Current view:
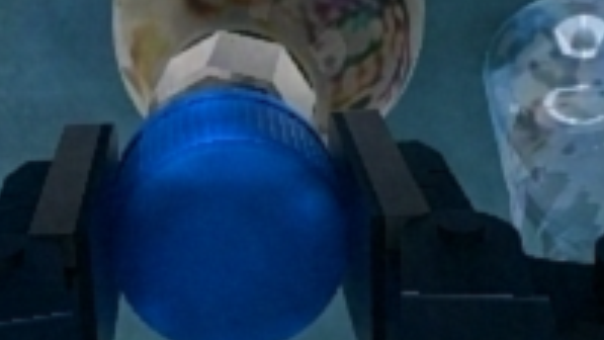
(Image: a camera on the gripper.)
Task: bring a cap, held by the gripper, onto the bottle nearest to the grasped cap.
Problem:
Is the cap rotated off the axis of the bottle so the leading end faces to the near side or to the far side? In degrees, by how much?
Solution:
Far side, 8°
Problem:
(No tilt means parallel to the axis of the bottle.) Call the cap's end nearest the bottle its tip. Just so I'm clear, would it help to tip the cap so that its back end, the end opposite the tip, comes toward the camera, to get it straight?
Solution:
No
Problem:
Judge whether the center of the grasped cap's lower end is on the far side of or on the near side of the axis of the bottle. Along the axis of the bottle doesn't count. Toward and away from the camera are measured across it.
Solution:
Far side
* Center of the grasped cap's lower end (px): (225, 193)
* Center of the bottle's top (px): (222, 145)
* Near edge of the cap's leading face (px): (256, 90)
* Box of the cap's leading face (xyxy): [113, 87, 336, 295]
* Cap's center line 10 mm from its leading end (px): (228, 224)
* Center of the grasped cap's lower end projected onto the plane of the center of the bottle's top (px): (237, 156)
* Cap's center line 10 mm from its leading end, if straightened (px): (214, 230)
